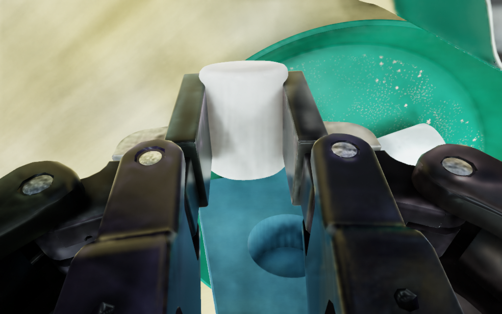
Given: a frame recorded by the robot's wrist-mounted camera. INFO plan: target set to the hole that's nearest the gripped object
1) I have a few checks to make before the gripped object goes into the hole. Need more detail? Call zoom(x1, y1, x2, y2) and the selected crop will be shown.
zoom(80, 10, 370, 300)
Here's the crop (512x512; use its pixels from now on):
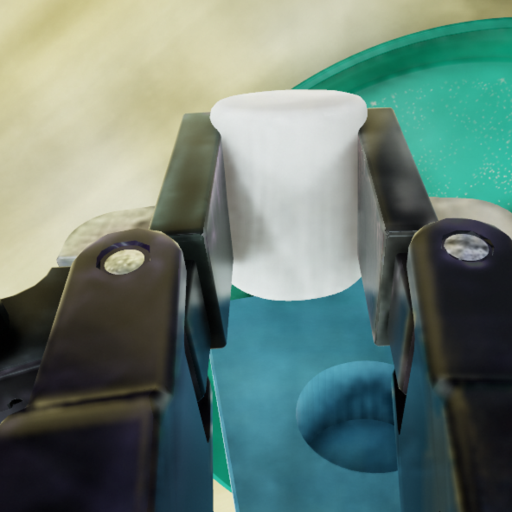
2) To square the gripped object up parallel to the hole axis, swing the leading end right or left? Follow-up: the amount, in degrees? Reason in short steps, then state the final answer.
Leading end at x=295, y=270
30 mm back along its center line: x=288, y=113
If it were straight, that would be at x=288, y=116
The difference has a component of 0.7 px left
At about 5.88 px/mm, that's 0.7 / 5.88 = 0.1 mm
Its rear end leans asin(0.1 / 30) = 0° that way
=> 0°
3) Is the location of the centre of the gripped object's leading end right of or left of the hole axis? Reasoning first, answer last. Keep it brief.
Leading end at x=295, y=270, hole at x=369, y=410
Gap along the axis ≈ 31.1 mm
Pushed straight in, it lands at x=301, y=388
Its miss has a component of 67.6 px left
Scale that way ≈ 4.57 px/mm
Offset = 67.6 / 4.57 = 14.8 mm
=> Left
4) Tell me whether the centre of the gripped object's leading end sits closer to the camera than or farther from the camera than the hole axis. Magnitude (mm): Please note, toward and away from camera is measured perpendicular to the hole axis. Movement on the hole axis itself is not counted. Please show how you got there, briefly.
Leading end at x=295, y=270, hole at x=369, y=410
Gap along the axis ≈ 31.1 mm
Pushed straight in, it lands at x=301, y=388
Its miss has a component of 21.1 px farther from the camera
Scale that way ≈ 3.34 px/mm
Offset = 21.1 / 3.34 = 6.3 mm
=> Farther, 6.3 mm
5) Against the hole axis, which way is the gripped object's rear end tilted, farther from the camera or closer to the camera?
Farther
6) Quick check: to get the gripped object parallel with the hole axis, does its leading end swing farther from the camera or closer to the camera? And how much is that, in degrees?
Farther, 5°
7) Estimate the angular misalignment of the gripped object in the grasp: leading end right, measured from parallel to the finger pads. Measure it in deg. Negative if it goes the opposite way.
0
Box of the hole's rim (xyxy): [295, 361, 445, 473]
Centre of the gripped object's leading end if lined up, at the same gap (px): x=374, y=287
